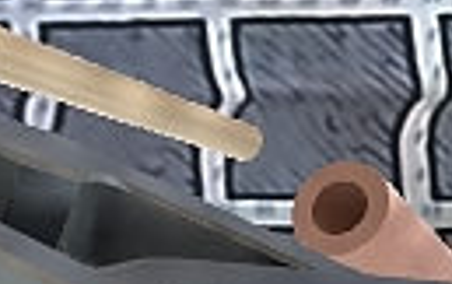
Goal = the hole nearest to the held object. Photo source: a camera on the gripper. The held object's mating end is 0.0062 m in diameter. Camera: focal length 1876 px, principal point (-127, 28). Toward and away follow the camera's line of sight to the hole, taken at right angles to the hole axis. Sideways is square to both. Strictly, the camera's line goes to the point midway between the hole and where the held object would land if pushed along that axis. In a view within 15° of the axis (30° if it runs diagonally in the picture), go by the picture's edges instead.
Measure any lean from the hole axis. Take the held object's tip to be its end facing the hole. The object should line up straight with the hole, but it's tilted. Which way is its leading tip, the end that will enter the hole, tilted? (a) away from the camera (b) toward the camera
a
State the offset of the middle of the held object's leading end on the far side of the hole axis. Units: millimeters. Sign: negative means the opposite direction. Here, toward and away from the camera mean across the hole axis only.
+8
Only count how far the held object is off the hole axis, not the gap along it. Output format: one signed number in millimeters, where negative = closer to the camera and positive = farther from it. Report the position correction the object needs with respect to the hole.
-8
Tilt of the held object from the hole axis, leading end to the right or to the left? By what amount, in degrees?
12° right
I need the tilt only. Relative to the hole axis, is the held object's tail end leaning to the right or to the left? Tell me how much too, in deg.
12° left
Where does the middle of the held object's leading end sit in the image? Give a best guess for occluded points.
(248, 143)
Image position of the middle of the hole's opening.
(339, 207)
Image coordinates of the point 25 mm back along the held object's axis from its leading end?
(173, 116)
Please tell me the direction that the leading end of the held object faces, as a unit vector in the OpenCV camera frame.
[0.60, 0.21, 0.77]
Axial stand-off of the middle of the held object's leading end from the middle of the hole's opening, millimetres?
19 mm
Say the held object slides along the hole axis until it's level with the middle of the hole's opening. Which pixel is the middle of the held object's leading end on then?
(297, 192)
